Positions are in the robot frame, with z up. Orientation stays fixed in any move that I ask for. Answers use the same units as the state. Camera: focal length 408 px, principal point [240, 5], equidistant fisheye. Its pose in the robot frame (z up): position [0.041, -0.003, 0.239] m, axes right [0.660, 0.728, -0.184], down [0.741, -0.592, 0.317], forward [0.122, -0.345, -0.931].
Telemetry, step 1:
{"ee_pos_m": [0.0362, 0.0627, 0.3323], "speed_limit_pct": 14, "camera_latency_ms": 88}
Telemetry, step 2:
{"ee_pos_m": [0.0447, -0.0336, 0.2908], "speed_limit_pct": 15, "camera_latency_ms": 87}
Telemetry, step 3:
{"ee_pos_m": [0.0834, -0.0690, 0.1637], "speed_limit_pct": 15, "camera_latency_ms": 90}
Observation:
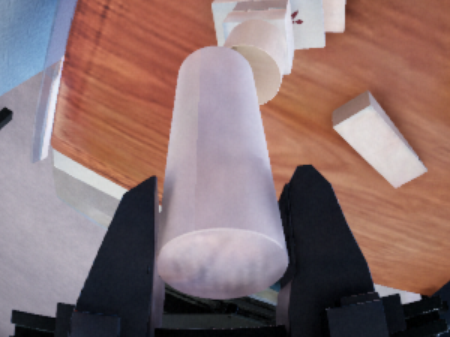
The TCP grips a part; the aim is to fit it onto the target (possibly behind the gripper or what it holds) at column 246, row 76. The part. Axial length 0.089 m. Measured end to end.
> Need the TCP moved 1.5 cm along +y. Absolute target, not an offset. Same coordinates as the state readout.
[0.0834, -0.0540, 0.1637]

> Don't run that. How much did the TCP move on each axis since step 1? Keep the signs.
[0.0472, -0.1317, -0.1686]

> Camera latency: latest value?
90 ms

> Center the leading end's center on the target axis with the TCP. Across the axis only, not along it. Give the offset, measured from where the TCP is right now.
[0.0093, 0.0062, 0.0000]
